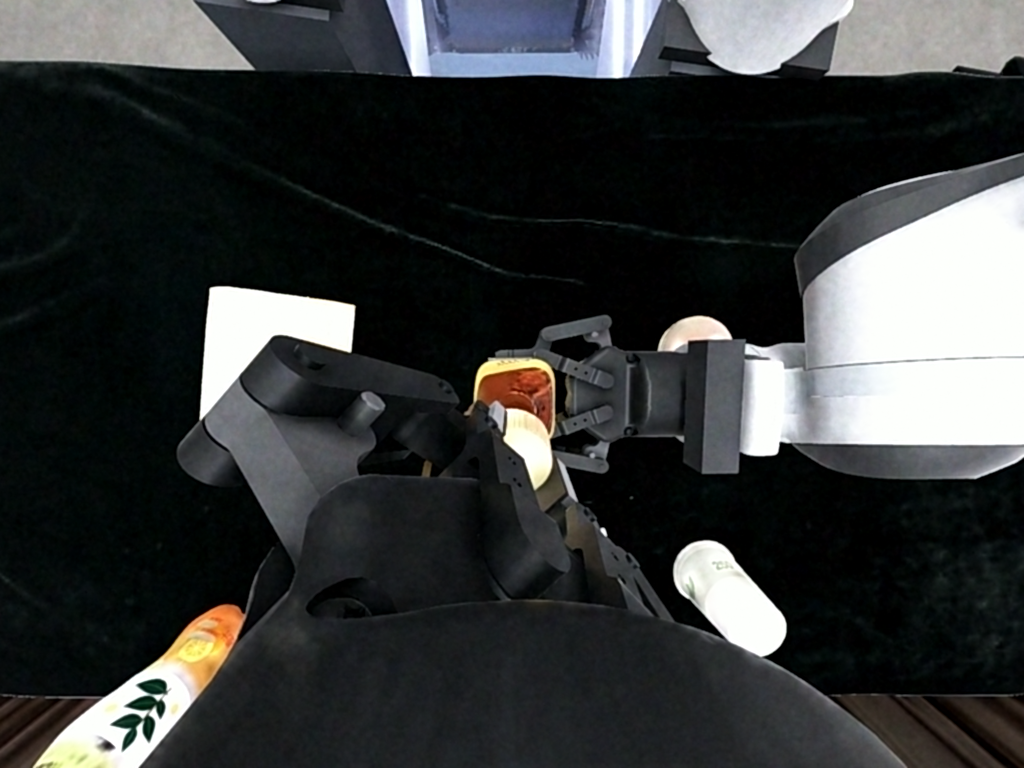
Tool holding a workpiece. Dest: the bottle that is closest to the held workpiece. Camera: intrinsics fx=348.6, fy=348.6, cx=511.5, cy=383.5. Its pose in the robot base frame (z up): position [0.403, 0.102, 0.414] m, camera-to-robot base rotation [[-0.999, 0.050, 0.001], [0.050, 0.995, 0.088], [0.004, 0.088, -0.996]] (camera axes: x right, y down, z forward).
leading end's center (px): (515, 439)
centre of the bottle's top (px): (515, 420)
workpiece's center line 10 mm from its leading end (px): (515, 447)
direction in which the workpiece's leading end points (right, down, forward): [0.02, -0.21, 0.98]
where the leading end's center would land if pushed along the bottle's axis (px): (514, 427)
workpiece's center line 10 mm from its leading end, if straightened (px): (516, 445)
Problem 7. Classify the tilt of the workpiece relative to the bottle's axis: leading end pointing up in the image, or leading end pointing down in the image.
up
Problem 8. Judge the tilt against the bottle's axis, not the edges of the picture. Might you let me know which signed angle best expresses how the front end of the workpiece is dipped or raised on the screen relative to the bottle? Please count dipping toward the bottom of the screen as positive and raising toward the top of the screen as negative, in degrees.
-7°
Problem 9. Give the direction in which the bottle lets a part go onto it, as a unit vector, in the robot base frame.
[0.00, 0.00, -1.00]
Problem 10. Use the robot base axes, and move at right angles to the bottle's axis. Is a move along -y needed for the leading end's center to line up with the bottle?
yes
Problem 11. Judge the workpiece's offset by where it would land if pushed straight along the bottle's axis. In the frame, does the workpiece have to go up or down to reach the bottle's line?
It has to go up in the frame.
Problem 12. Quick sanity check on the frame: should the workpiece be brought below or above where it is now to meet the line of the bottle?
Above
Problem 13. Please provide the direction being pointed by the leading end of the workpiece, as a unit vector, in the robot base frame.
[-0.03, -0.12, -0.99]
